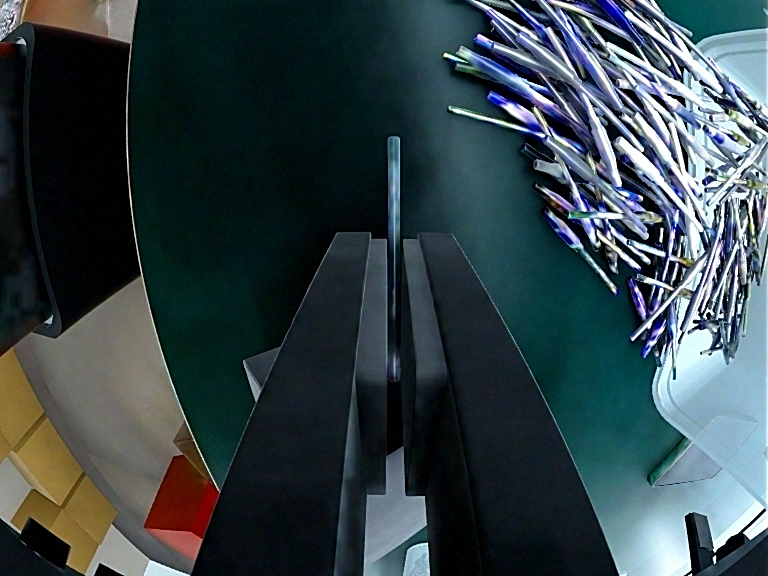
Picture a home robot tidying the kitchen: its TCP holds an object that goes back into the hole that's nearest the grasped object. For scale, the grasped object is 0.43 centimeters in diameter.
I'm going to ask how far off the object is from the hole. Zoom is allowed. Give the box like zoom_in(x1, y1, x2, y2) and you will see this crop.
zoom_in(280, 260, 480, 460)
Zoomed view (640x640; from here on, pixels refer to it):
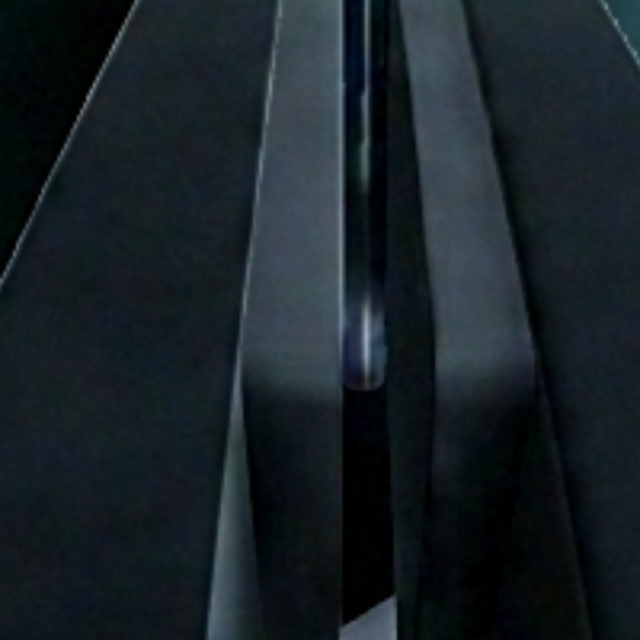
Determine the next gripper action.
Tilt the object's back end 7° toward the camera, pivoting on its leading end. Move the object 7 mm toward the camera. Then push it straight in.
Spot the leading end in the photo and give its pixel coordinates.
[362, 381]
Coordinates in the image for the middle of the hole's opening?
[364, 473]
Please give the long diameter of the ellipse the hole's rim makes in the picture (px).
81
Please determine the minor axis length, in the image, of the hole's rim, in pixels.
55
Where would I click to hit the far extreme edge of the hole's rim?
[364, 445]
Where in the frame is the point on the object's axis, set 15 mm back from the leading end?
[363, 184]
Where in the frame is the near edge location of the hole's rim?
[365, 502]
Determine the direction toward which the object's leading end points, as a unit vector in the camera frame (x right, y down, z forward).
[0.01, 0.96, 0.29]
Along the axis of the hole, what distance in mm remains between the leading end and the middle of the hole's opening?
2 mm
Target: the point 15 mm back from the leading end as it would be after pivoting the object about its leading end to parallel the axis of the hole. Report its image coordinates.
[358, 197]
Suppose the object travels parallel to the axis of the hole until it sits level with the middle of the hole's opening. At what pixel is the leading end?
[363, 402]
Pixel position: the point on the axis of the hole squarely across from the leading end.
[364, 452]
